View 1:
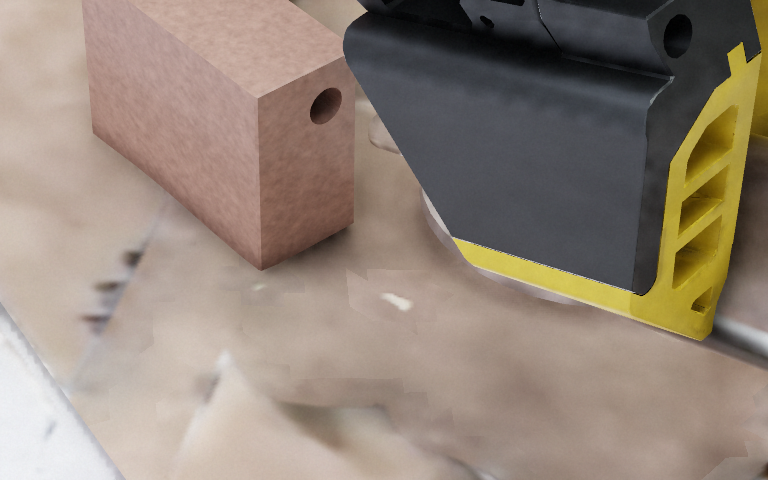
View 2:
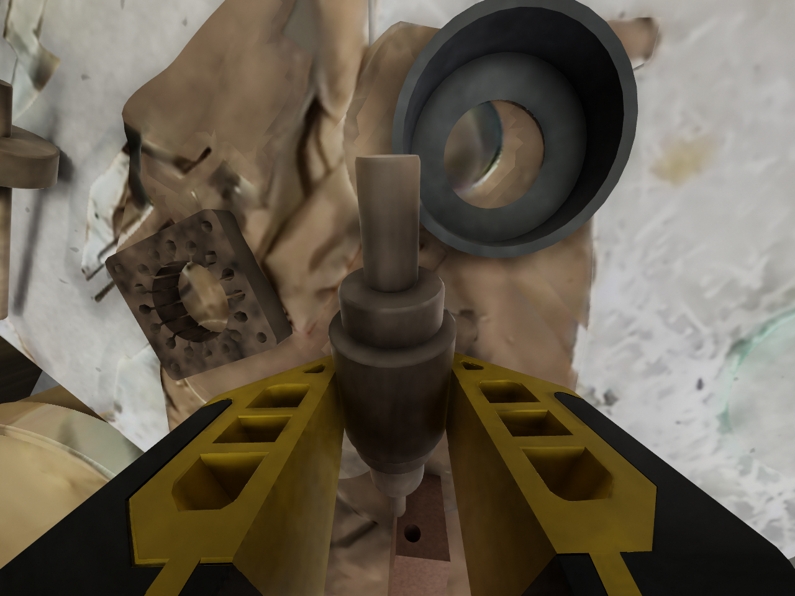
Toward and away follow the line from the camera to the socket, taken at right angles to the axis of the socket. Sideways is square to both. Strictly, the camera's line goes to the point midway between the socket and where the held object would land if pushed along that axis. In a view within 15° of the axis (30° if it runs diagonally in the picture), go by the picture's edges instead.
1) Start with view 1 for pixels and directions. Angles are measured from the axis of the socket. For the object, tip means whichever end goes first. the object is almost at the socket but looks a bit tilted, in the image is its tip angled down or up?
its tip is angled down.

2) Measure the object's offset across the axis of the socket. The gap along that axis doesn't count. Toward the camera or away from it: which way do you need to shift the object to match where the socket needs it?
Toward

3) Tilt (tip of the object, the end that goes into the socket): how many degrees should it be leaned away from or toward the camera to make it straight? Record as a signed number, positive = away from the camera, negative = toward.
-8.0°
